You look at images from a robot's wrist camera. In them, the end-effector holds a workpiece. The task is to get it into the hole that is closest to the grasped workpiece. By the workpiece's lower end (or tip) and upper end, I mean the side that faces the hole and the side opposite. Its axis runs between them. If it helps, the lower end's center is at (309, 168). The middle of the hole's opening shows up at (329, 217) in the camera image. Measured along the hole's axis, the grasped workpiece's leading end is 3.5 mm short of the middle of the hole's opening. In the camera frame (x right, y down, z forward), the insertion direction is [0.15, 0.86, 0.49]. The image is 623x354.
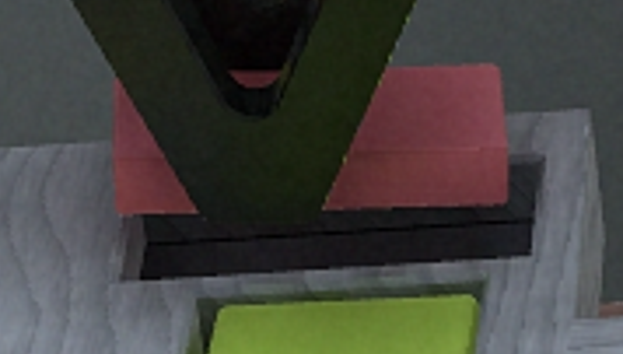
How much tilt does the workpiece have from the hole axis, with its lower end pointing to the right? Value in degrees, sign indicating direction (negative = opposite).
-6
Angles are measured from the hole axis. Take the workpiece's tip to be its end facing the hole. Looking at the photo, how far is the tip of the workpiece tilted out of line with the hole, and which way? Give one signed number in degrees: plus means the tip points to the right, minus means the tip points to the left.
-6°
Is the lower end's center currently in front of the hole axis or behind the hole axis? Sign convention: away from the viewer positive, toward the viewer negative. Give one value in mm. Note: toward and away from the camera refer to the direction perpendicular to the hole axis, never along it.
5
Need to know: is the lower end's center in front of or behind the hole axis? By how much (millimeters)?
behind, 5 mm
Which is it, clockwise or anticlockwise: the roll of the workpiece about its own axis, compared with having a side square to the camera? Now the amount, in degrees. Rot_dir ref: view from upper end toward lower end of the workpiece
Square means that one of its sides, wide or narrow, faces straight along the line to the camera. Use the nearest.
anticlockwise, 1°
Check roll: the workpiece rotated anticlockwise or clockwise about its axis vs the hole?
anticlockwise
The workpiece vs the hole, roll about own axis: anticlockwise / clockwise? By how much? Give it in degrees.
anticlockwise, 6°
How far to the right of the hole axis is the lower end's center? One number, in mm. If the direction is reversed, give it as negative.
-1
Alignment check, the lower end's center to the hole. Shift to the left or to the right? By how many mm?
right, 1 mm
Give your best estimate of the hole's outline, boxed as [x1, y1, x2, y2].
[113, 154, 542, 281]
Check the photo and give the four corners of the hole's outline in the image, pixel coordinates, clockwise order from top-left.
(133, 181), (542, 154), (533, 254), (113, 281)
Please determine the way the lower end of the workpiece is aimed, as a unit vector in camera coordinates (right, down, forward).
[0.05, 0.86, 0.52]
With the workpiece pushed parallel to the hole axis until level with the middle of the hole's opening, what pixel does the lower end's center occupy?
(313, 196)
